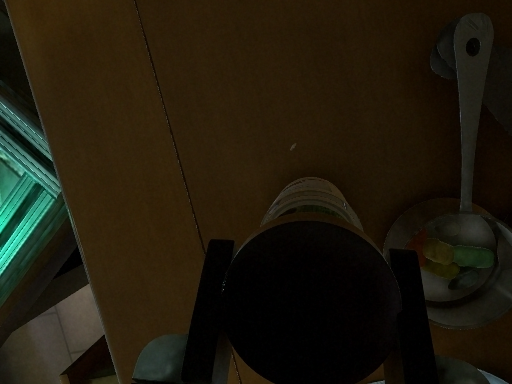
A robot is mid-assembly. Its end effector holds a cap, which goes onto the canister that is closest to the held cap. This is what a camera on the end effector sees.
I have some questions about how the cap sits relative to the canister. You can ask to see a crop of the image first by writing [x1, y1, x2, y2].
[170, 74, 480, 384]
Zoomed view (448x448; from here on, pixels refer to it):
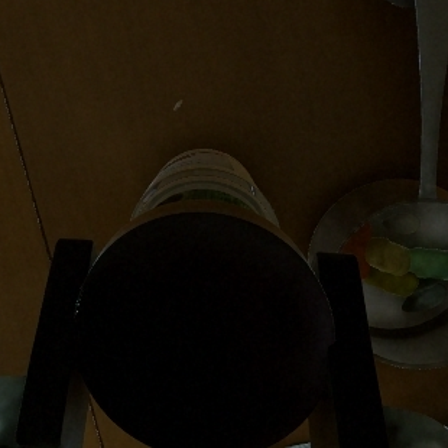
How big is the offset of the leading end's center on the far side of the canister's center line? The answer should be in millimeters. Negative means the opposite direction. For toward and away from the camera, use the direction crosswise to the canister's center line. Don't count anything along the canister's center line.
1.9
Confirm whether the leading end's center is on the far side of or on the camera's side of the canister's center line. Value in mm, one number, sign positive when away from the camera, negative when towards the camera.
1.9
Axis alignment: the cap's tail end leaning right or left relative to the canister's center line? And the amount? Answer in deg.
0.2° right
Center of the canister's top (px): x=202, y=256
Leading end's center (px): x=200, y=313
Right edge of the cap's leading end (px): x=321, y=320
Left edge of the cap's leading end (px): x=85, y=307
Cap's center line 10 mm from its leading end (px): x=199, y=336
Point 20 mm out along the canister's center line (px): x=202, y=281
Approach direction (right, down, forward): [0.14, -0.11, 0.98]
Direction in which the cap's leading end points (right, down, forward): [0.14, -0.13, 0.98]
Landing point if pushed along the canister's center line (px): x=201, y=264
